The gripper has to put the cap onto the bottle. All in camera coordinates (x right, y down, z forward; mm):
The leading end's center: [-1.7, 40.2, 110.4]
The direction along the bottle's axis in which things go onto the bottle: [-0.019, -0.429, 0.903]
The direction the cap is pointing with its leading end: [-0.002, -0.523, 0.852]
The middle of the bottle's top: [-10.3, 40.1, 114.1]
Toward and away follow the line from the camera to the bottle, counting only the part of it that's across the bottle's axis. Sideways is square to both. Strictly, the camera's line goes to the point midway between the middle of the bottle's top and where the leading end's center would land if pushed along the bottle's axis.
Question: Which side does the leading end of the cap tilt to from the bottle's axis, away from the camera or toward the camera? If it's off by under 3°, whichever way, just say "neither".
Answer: toward
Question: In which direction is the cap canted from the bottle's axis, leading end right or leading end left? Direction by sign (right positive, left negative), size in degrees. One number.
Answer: 1
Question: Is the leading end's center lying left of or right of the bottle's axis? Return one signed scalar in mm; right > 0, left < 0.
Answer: 8.5
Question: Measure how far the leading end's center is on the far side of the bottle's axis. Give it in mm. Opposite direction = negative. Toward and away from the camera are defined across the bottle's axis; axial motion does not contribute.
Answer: -1.9
